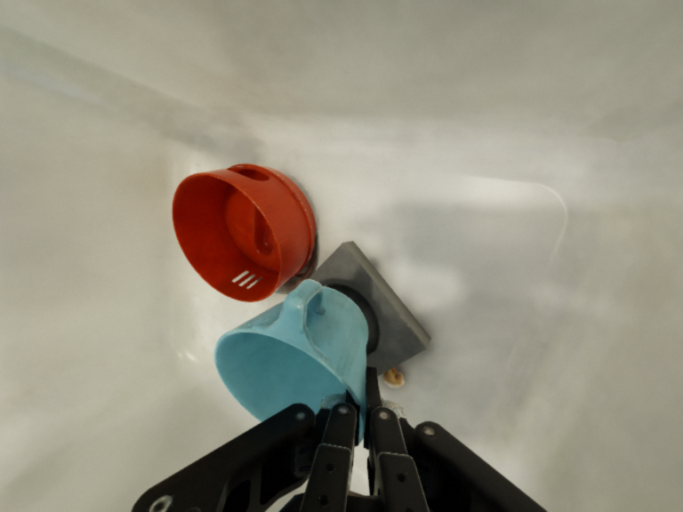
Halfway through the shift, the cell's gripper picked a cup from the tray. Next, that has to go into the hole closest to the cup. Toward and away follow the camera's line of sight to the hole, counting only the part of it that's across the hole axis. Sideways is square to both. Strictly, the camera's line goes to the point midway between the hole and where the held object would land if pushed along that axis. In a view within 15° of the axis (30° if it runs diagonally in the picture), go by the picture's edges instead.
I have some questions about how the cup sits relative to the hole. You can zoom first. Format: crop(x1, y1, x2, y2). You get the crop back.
crop(240, 210, 450, 420)
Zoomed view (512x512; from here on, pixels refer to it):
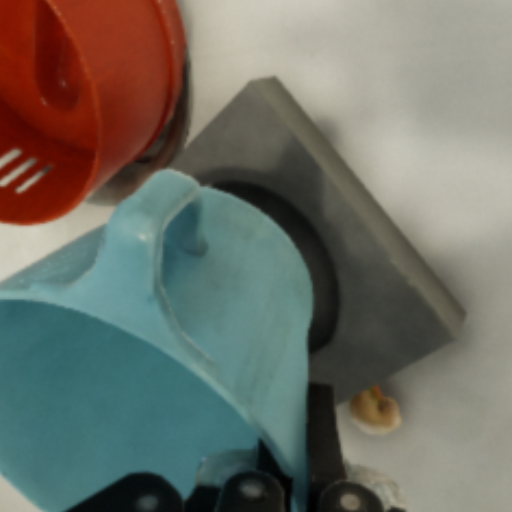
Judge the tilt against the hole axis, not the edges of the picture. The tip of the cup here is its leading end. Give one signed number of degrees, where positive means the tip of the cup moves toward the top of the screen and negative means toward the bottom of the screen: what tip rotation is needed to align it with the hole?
-19
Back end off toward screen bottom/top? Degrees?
Toward screen bottom, 19°
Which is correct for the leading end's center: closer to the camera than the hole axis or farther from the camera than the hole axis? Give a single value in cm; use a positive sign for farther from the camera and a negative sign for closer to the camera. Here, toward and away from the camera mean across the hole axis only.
-0.8
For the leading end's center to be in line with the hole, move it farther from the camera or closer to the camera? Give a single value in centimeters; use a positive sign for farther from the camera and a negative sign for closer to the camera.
+0.8
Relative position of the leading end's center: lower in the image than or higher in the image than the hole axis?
higher
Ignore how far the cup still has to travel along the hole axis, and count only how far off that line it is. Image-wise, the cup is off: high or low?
High
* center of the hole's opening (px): (244, 279)
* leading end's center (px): (214, 268)
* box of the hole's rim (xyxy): [163, 180, 339, 377]
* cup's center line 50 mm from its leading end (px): (137, 398)
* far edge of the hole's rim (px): (183, 322)
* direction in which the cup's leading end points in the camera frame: [0.35, -0.44, 0.83]
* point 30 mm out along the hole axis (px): (197, 315)
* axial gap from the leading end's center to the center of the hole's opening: 2.0 cm
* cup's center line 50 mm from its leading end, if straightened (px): (107, 340)
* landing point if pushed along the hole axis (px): (244, 248)
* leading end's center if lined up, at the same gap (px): (214, 302)
